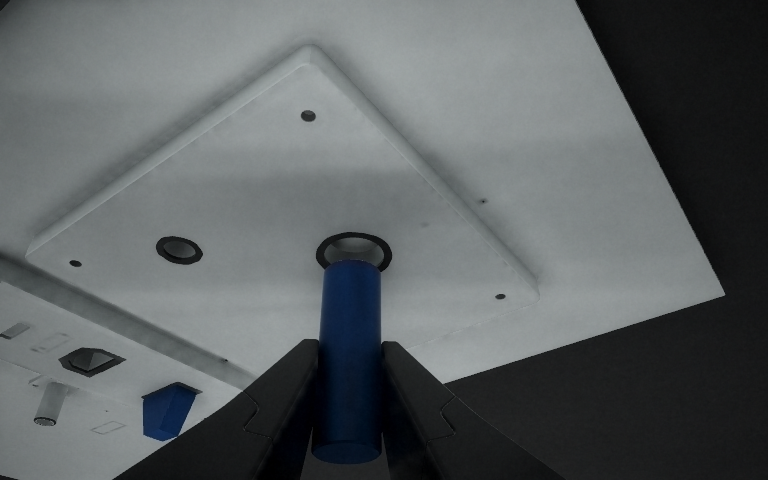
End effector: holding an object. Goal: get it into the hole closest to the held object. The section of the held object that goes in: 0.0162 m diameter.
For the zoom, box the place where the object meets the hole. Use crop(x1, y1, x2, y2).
crop(140, 160, 460, 480)
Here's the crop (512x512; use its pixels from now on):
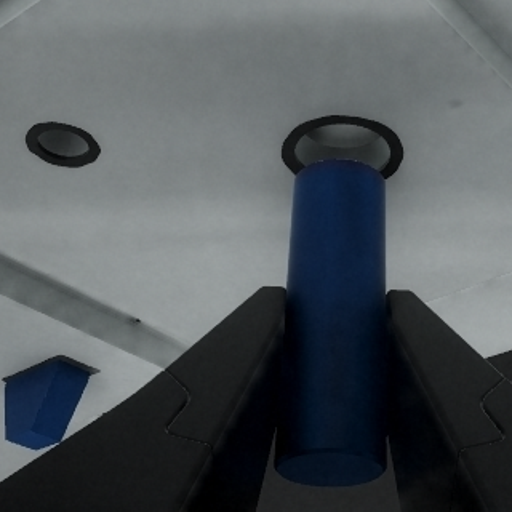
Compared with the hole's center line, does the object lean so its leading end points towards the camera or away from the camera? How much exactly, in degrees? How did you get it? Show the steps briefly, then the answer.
Leading end at (339, 183)
30 mm back along its center line: (334, 342)
If it were straight, that would be at (335, 341)
The difference has a component of 1.6 px away from the camera
At about 2.87 px/mm, that's 1.6 / 2.87 = 0.6 mm
Its tail end leans asin(0.6 / 30) = 1° that way, so its leading end points towards the camera
Answer: towards, 1 degree
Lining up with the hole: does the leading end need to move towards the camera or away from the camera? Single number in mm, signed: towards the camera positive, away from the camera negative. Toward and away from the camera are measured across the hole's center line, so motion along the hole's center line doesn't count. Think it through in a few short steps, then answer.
Leading end at (339, 183), hole at (342, 153)
Gap along the axis ≈ 6.4 mm
Pushed straight in, it lands at (340, 154)
Its miss has a component of 0.5 px away from the camera
Scale that way ≈ 3.36 px/mm
Offset = 0.5 / 3.36 = 0.1 mm
Answer: 0.1
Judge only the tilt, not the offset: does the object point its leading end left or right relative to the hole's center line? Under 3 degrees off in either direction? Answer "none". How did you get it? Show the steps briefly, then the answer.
Leading end at (339, 183)
30 mm back along its center line: (334, 342)
If it were straight, that would be at (335, 341)
The difference has a component of 0.1 px left
At about 6.43 px/mm, that's 0.1 / 6.43 = 0.0 mm
Its tail end leans asin(0.0 / 30) = 0° that way
Answer: none
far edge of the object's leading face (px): (339, 208)
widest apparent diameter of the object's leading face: 92 px
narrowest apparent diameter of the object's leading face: 51 px
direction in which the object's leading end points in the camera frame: [-0.01, -0.79, 0.61]
